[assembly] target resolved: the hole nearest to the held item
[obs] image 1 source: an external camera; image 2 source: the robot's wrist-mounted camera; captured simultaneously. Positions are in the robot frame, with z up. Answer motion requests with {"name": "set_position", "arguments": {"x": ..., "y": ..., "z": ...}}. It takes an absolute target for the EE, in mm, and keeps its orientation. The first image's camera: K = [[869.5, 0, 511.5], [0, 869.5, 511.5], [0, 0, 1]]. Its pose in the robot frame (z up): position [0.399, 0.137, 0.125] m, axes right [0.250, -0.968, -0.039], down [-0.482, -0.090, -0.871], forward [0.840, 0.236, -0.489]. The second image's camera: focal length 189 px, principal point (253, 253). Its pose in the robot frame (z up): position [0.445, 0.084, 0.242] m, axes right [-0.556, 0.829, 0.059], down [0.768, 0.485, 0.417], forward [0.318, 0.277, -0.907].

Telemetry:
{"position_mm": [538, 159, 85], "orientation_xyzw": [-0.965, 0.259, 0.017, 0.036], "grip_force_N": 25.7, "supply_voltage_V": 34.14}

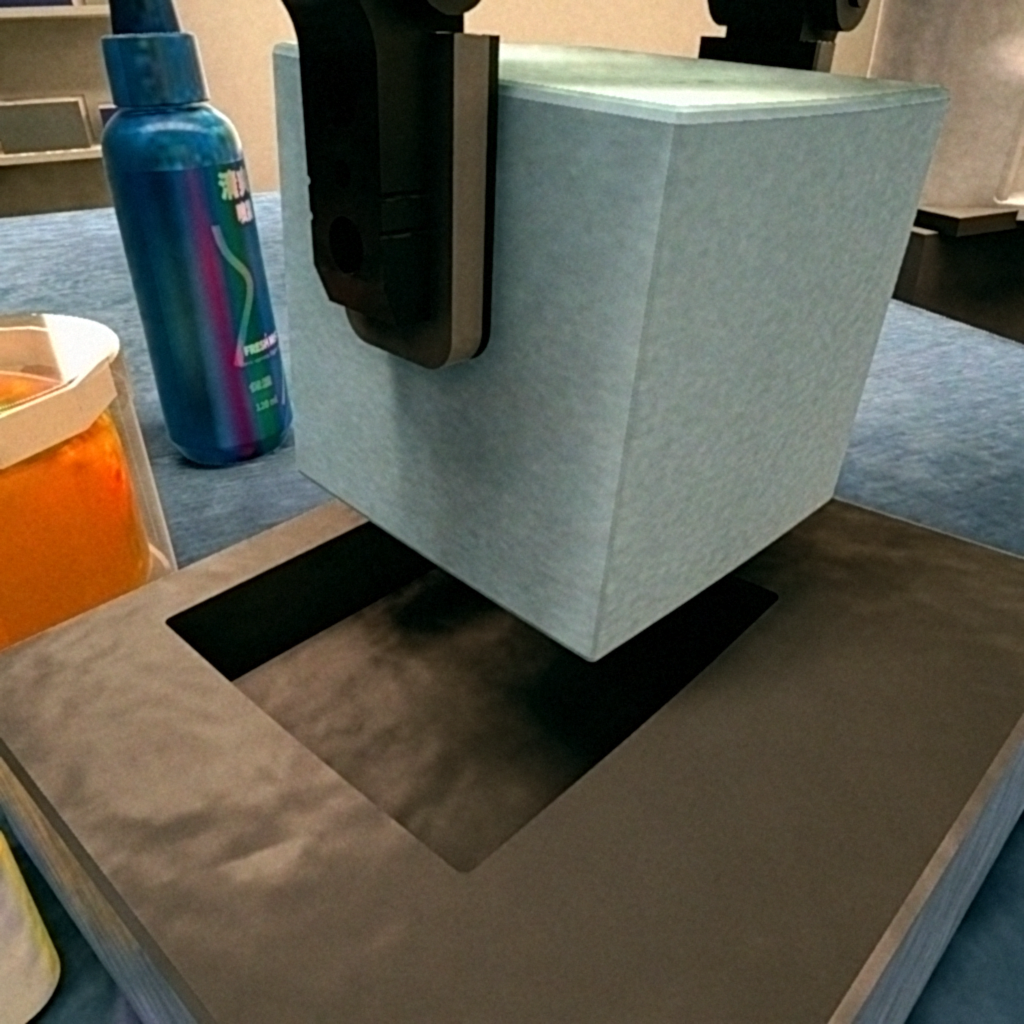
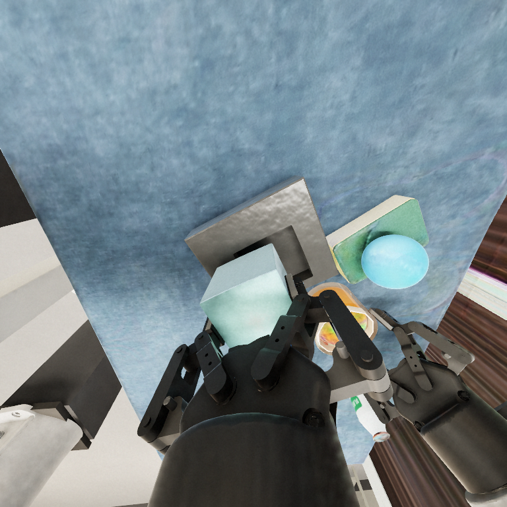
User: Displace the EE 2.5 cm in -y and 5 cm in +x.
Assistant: {"name": "set_position", "arguments": {"x": 588, "y": 134, "z": 85}}

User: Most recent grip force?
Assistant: 25.7 N
